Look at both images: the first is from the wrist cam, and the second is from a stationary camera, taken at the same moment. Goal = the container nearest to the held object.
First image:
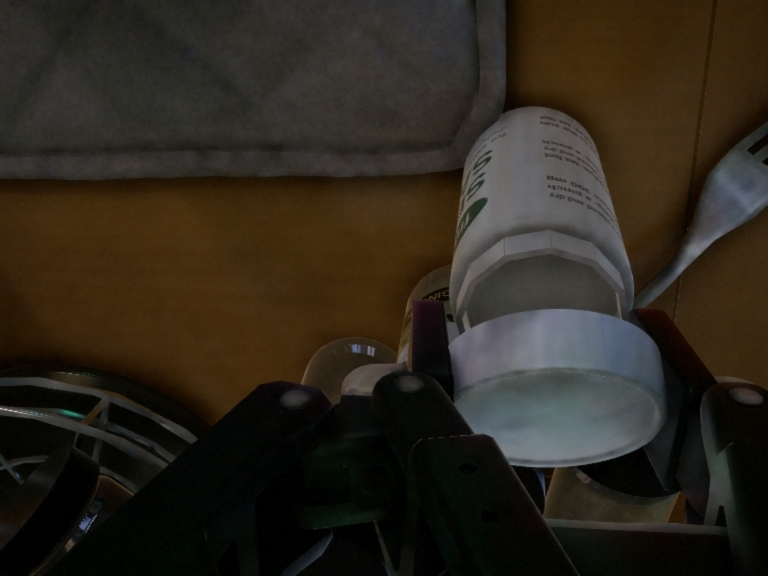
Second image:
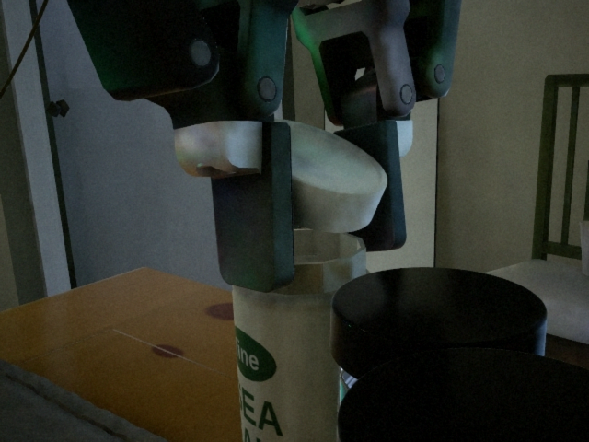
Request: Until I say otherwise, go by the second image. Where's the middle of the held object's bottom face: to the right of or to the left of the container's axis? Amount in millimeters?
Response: 0 mm

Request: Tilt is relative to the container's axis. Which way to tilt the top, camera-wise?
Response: Away from the camera.

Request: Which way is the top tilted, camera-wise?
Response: Toward the camera.

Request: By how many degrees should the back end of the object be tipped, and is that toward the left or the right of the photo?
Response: 20°, toward the left.

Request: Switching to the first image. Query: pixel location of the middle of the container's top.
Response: (542, 324)

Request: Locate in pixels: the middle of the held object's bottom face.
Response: (547, 367)

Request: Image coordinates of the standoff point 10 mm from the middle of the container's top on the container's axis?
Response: (545, 350)

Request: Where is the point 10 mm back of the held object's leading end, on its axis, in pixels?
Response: (551, 414)

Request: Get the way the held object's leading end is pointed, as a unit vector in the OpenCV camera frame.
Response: [0.05, -0.81, 0.58]

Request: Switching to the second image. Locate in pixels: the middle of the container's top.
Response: (301, 244)

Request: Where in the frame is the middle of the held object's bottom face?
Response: (300, 190)

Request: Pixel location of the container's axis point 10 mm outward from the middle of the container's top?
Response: (300, 210)

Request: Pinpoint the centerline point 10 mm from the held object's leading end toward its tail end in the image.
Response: (312, 158)

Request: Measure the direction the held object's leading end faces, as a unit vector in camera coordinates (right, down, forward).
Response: [-0.31, 0.83, 0.46]

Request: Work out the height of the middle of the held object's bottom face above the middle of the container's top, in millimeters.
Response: 16 mm

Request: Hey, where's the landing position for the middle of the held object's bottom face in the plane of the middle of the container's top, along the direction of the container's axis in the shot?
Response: (302, 244)

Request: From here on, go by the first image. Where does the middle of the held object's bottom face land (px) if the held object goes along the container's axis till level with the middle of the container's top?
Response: (543, 324)

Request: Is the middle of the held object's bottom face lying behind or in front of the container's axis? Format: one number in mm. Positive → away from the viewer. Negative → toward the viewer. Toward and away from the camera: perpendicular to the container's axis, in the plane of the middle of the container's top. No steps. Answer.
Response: 0

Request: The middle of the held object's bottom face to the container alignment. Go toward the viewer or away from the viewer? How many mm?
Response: 0 mm
